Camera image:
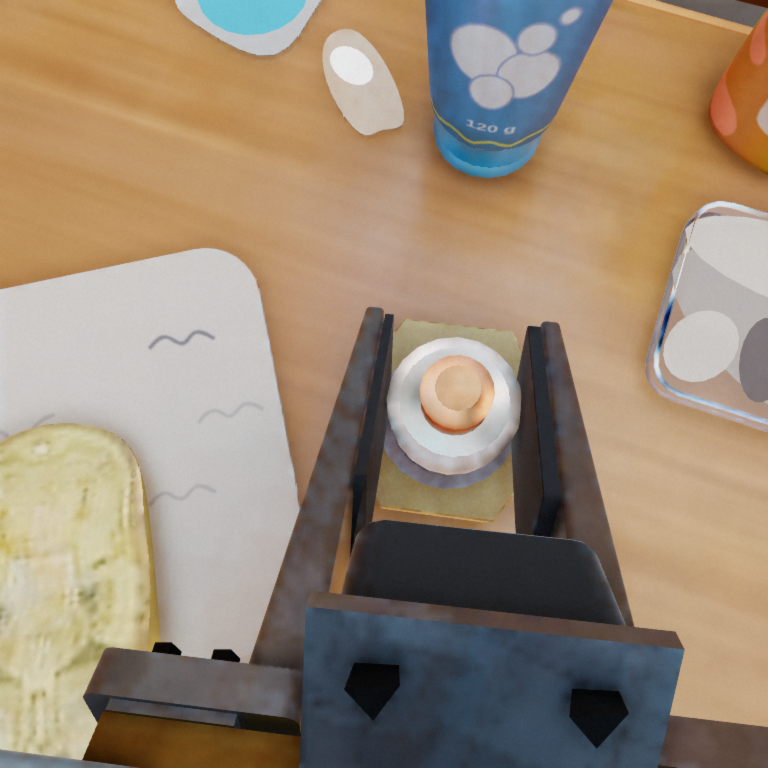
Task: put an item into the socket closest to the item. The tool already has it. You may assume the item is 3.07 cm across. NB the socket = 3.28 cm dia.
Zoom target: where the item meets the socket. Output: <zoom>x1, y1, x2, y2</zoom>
<zoom>340, 300, 580, 540</zoom>
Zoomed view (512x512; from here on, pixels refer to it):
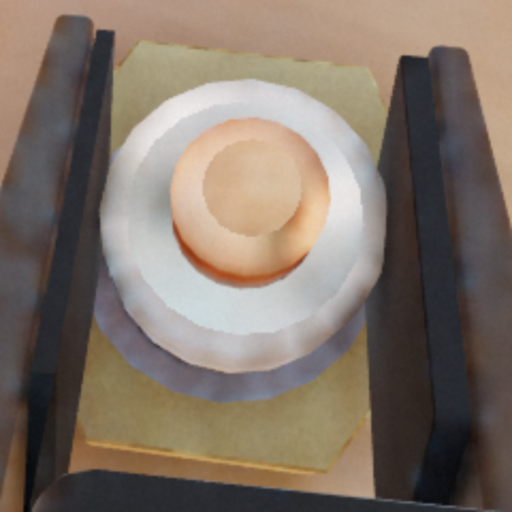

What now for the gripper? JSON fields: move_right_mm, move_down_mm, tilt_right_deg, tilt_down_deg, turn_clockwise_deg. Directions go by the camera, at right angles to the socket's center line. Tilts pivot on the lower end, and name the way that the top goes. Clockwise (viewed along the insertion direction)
{"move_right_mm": 0.5, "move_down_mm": -2.6, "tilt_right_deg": 2, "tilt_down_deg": -1, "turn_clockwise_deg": 0}

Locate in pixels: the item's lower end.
(237, 242)

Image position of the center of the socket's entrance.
(229, 249)

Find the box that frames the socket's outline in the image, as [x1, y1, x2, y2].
[108, 130, 352, 371]

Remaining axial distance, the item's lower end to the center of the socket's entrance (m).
Hard to tell from nearly end-on: probably 0.010 to 0.031 m. A side view would help.

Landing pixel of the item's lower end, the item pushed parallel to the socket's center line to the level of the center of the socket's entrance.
(226, 268)

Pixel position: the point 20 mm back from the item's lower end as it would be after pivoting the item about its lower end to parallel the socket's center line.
(250, 211)

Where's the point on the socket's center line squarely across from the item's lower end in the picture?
(241, 220)
